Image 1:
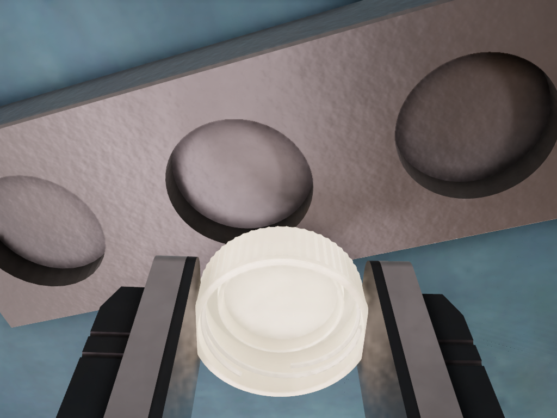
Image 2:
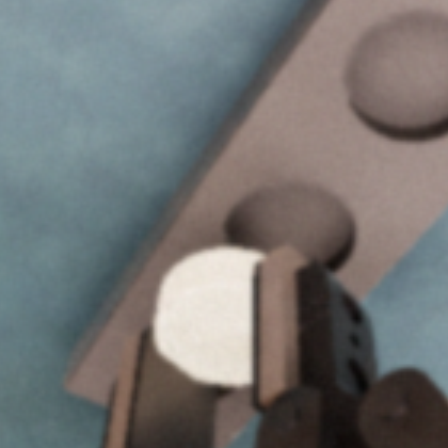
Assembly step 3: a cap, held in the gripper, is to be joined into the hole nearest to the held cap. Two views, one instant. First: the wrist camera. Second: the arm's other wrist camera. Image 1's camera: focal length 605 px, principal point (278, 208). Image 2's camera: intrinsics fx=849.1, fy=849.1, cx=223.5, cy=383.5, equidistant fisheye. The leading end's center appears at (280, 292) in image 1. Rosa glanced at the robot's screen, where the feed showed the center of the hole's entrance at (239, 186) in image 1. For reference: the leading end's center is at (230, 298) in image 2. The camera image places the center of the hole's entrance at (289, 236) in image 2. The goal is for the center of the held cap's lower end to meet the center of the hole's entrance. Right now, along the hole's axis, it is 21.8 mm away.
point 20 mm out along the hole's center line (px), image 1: (225, 246)
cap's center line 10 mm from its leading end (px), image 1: (281, 329)
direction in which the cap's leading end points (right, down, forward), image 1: [0.00, -0.51, 0.86]
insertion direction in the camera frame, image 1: [0.06, -0.55, 0.83]
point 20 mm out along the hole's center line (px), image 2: (292, 292)
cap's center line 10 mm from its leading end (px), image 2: (229, 333)
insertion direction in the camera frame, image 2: [0.03, -0.71, 0.70]
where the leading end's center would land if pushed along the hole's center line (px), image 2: (232, 236)
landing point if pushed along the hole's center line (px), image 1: (286, 222)
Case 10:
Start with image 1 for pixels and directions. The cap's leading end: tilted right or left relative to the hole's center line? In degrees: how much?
3° left
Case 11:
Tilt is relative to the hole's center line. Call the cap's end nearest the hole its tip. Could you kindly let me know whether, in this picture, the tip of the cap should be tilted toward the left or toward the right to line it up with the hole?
The tip should be tilted toward the right.
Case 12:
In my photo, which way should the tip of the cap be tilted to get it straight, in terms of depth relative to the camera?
Toward the camera
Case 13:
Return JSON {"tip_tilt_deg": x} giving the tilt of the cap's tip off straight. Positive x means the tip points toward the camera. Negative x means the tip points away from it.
{"tip_tilt_deg": -4}
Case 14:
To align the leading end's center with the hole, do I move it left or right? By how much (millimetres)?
11 mm left
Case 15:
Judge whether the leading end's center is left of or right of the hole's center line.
right
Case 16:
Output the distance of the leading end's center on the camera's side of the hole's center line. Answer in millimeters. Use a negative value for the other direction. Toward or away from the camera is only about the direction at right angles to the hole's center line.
-7
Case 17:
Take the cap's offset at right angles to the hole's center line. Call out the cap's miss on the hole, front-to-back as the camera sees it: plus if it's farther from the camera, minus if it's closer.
+7 mm
